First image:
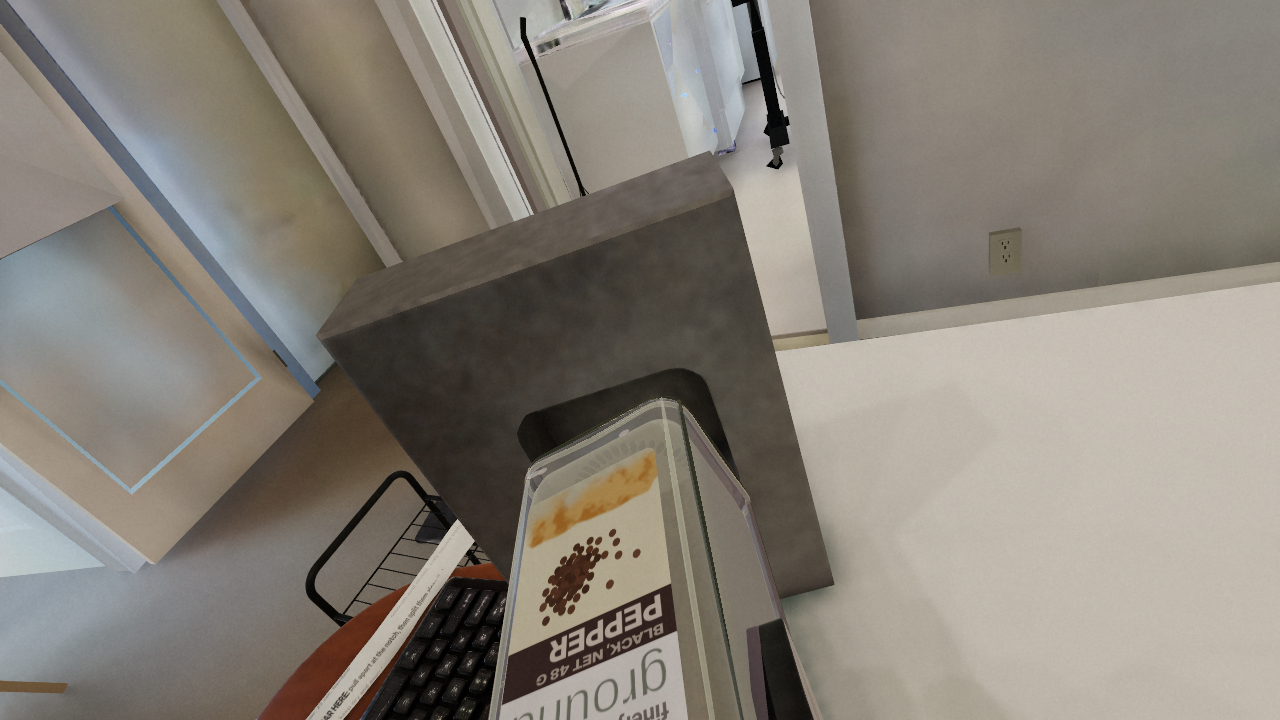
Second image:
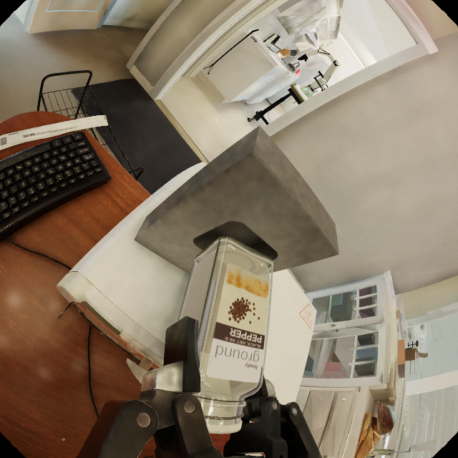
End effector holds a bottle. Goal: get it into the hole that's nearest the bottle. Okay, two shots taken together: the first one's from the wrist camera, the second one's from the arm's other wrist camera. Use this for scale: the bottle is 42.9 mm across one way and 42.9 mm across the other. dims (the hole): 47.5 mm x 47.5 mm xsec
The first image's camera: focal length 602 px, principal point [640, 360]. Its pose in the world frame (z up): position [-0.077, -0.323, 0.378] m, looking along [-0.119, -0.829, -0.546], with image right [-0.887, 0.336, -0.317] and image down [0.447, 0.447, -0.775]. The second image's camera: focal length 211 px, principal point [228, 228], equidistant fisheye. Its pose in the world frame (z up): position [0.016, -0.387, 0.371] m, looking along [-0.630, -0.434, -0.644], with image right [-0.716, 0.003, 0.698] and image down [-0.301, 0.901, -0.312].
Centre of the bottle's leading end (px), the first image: [639, 482]
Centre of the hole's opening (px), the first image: [633, 460]
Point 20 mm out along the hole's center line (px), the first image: [639, 523]
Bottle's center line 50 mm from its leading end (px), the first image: [656, 684]
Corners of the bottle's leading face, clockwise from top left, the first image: [515, 464], [672, 381], [754, 500], [612, 566]
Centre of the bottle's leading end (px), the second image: [233, 259]
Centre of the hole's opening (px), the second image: [234, 249]
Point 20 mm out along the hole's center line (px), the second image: [229, 274]
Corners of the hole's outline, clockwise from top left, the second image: [188, 240], [236, 217], [282, 257], [233, 270]
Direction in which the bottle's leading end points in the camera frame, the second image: [0.16, -0.76, 0.63]
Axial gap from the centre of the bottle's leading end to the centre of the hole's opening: 7.6 mm
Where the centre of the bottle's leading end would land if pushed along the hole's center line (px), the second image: [235, 249]
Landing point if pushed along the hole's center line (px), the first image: [637, 461]

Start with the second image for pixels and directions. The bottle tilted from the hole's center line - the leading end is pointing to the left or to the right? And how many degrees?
Left, 2°

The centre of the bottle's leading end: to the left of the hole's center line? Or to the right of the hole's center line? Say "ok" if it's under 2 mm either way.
ok

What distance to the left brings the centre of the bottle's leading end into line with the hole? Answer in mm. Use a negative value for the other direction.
0.4

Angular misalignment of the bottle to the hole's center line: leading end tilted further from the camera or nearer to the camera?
Further

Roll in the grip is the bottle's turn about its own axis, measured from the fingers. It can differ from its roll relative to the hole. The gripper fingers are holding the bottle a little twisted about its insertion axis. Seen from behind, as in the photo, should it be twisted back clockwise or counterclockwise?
Clockwise

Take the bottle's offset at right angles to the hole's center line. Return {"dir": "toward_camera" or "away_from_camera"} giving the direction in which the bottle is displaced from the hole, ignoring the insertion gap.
{"dir": "away_from_camera"}

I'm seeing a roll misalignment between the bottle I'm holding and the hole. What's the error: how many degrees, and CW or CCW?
12° CCW
